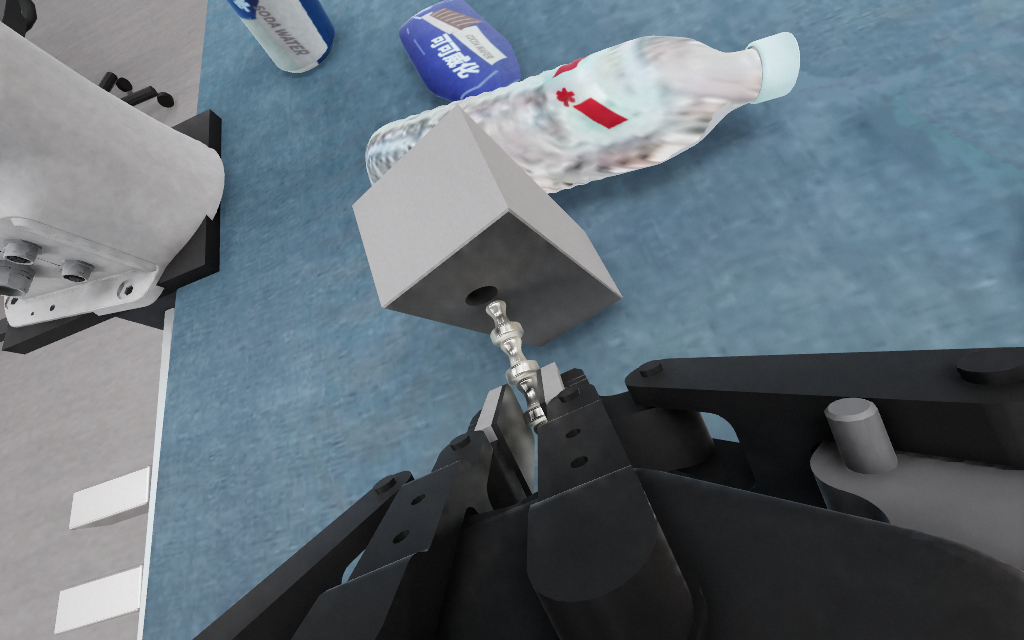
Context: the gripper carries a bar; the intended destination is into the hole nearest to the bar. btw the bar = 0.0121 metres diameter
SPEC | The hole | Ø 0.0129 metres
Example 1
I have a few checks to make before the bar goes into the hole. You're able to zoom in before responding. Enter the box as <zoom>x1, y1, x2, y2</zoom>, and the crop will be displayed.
<zoom>410, 270, 590, 450</zoom>
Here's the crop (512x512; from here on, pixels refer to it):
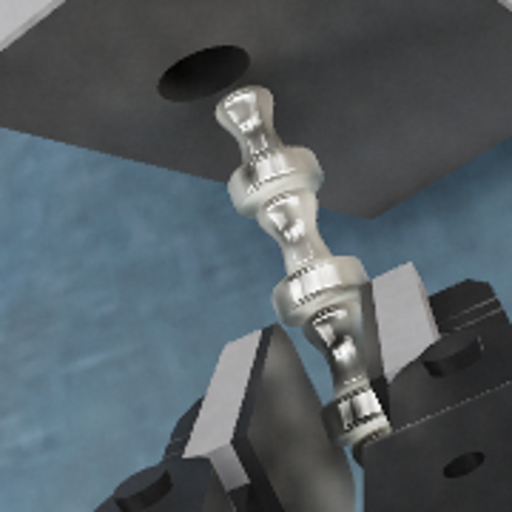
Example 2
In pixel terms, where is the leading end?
(239,96)
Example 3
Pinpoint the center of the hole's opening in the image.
(204,74)
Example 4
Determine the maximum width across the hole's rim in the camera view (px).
98
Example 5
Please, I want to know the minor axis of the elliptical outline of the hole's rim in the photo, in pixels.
45
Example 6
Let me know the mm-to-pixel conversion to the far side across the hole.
3.5
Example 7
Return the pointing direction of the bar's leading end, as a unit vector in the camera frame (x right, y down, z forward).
[-0.36, -0.84, 0.40]
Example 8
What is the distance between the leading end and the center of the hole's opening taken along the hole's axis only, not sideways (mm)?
3
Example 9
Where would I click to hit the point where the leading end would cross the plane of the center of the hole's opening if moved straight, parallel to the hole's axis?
(232,77)
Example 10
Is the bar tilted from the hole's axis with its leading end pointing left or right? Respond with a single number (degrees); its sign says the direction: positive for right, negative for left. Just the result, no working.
0
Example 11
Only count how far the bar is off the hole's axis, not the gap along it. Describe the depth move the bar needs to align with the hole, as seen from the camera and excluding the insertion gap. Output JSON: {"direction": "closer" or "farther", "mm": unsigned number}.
{"direction": "closer", "mm": 4}
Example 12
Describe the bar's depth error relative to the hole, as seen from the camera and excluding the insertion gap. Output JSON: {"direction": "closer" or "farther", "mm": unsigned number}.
{"direction": "farther", "mm": 4}
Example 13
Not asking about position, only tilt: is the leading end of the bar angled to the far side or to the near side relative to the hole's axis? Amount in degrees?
0 deg
